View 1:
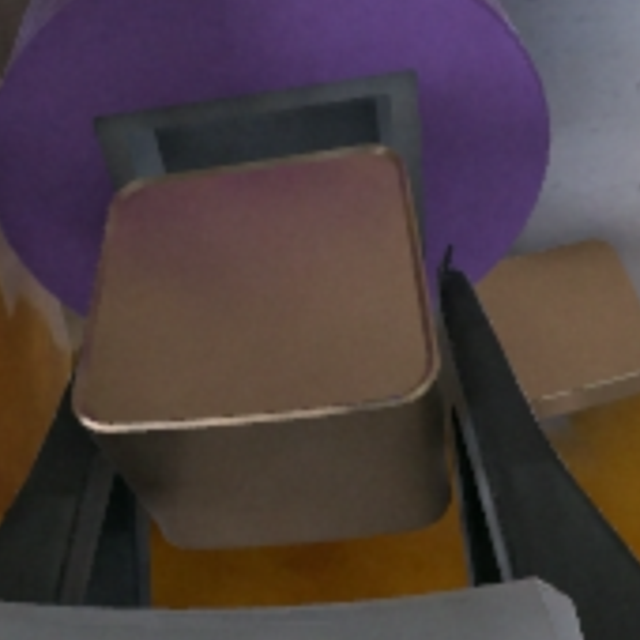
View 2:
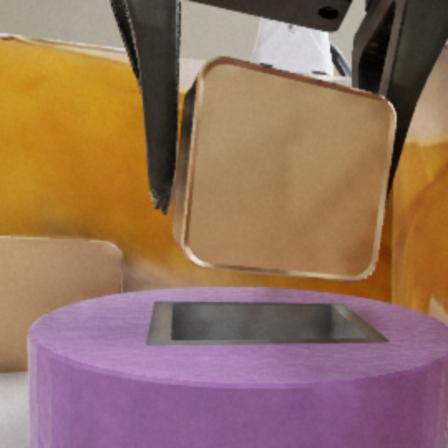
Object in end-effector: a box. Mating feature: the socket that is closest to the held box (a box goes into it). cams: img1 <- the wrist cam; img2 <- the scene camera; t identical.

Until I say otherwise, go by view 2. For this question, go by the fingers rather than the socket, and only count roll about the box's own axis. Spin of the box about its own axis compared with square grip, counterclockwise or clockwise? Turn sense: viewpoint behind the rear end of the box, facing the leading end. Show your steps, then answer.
Across its leading end, its midline runs from (182, 259) to (342, 274)
Square in the fingers, that would run from (182, 258) to (344, 274)
So it's rolled about 4° counterclockwise
Answer: counterclockwise

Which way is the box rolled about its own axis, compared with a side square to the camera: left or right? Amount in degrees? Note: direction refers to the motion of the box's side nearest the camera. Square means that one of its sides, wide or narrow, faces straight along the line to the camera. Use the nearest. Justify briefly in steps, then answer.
Across its leading end, its midline runs from (182, 259) to (342, 274)
Square to the camera, that would run from (183, 257) to (346, 276)
So it's rolled about 12° right
Answer: right, 12 degrees

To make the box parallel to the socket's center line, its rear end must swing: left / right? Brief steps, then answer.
Leading end at (267, 267)
30 mm back along its center line: (280, 152)
If it were straight, that would be at (273, 151)
The difference has a component of 7.5 px right
At about 4.0 px/mm, that's 7.5 / 4.0 = 1.9 mm
Its rear end leans asin(1.9 / 30) = 4° that way, so its leading end points left
Answer: left

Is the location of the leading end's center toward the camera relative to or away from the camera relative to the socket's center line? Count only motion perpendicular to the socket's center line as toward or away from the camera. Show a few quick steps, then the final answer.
View 2: leading end at (267, 267), socket at (264, 320)
View 1: leading end at (278, 243), socket at (272, 199)
Let g be the gap along the axis, d the offset away from view 2's camera, and s the offset to the right in view 2
s ≈ 0.0 mm
In view 2 it looks 14.1 mm out along the axis: 0.97 g + 0.22 d = 14.1
In view 1 it looks 7.6 mm out along the axis: 0.69 g + 0.72 d - 0.05 s = 7.6
Solving: g = 15.5 mm, d = -4.3 mm
Answer: toward

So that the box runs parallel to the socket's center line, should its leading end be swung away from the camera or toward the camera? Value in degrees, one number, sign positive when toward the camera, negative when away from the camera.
-1

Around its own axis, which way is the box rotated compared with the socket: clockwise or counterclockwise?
counterclockwise

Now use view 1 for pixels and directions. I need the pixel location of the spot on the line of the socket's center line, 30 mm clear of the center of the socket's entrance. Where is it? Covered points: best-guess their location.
(284, 325)

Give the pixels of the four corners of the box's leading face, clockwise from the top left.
(124, 175), (388, 136), (410, 297), (189, 325)

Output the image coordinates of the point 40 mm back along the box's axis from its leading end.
(278, 451)

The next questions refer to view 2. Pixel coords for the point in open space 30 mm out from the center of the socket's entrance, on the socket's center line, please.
(270, 210)

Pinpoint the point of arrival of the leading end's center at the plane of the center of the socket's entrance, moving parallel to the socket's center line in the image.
(264, 323)

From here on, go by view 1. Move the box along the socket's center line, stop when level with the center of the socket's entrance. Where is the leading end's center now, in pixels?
(272, 183)

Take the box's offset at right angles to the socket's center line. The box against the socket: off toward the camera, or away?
toward the camera

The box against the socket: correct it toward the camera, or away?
away

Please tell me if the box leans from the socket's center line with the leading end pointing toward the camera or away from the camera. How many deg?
toward, 1 degree
